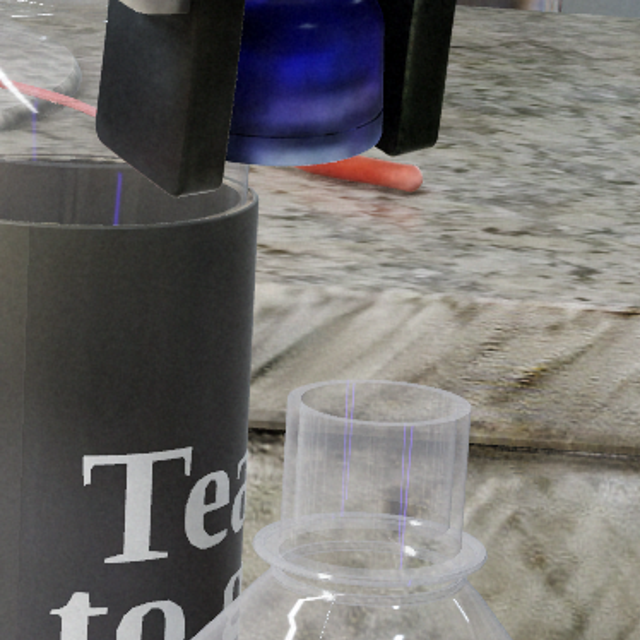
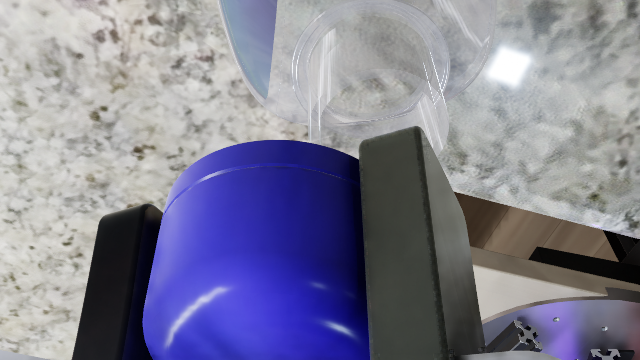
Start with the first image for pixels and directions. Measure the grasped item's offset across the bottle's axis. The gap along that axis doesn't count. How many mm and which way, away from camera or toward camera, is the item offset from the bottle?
6.2 mm away from the camera.
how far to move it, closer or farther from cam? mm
closer, 6.2 mm
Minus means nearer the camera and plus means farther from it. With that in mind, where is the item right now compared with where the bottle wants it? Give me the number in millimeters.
+6.2 mm
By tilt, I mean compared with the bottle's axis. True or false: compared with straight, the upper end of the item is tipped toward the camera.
True
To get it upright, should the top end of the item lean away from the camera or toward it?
away
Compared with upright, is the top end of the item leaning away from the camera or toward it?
toward
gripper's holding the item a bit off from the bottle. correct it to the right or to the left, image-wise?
to the right
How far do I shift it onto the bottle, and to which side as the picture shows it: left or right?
16.9 mm to the right
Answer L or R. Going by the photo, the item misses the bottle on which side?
L
